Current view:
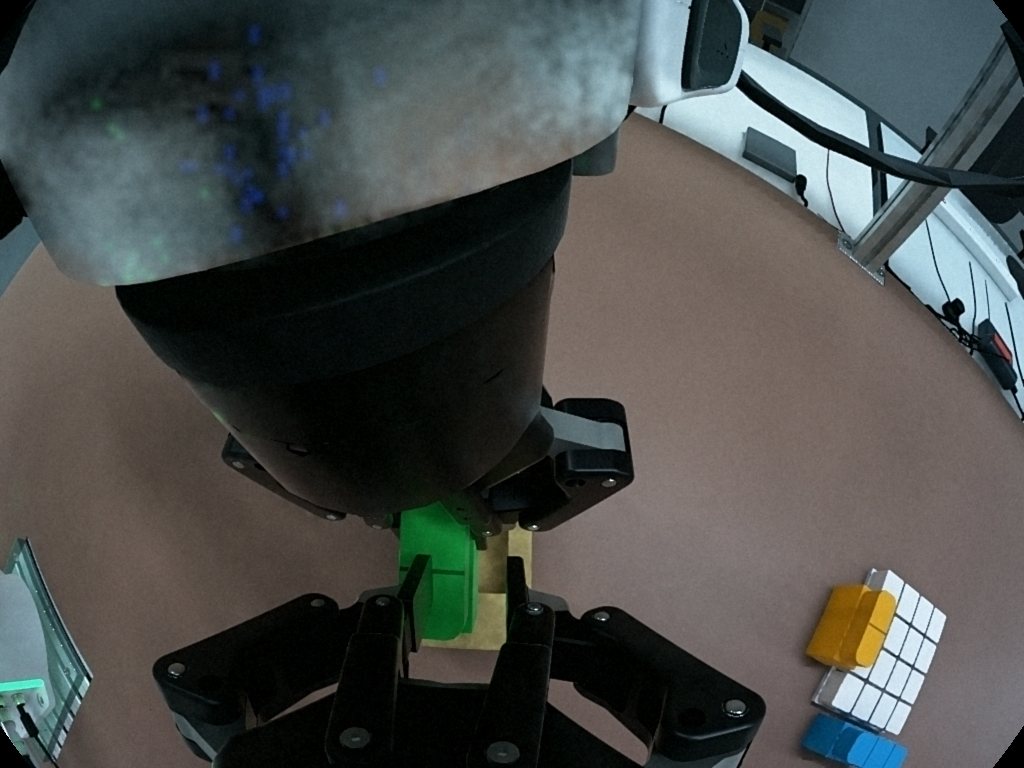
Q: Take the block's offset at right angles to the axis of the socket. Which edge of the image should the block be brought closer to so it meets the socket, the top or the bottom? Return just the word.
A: top

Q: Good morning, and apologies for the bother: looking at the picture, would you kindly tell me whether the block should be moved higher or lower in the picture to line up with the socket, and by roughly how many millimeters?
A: Higher, by 10.7 mm

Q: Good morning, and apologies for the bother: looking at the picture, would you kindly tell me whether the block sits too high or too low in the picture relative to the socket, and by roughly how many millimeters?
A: Too low, by 10.7 mm

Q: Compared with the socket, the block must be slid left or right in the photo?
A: Right

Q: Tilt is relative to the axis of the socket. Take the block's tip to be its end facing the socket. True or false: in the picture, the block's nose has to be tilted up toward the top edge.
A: False

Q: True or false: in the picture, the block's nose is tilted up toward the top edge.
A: True

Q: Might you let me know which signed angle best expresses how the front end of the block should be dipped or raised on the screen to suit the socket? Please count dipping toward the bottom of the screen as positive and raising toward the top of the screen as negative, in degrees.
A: +5°
